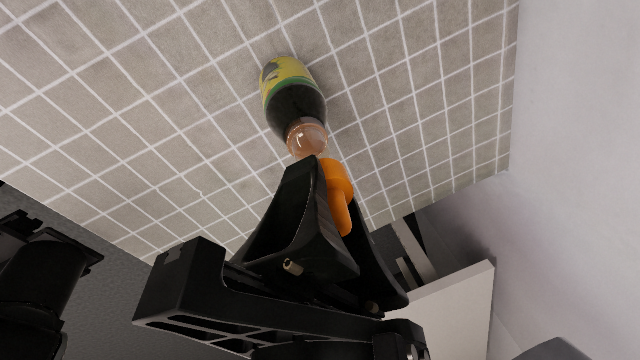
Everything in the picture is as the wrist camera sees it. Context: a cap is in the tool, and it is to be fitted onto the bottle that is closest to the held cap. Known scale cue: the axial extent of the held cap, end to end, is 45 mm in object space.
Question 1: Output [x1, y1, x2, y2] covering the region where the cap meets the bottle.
[200, 80, 390, 270]
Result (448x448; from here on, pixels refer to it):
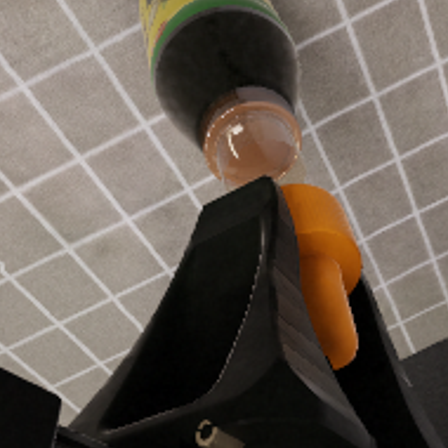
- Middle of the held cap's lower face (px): (287, 232)
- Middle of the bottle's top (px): (255, 152)
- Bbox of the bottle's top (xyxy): [214, 115, 295, 186]
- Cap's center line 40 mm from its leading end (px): (331, 345)
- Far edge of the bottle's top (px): (267, 183)
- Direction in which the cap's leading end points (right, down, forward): [-0.24, -0.62, 0.75]
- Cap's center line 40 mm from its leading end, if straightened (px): (330, 345)
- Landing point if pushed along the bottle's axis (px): (254, 146)
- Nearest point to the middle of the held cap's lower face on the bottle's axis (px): (287, 237)

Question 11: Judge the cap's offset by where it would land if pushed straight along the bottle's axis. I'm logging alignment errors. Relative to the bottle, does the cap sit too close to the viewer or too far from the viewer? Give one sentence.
It sits too close to the viewer.
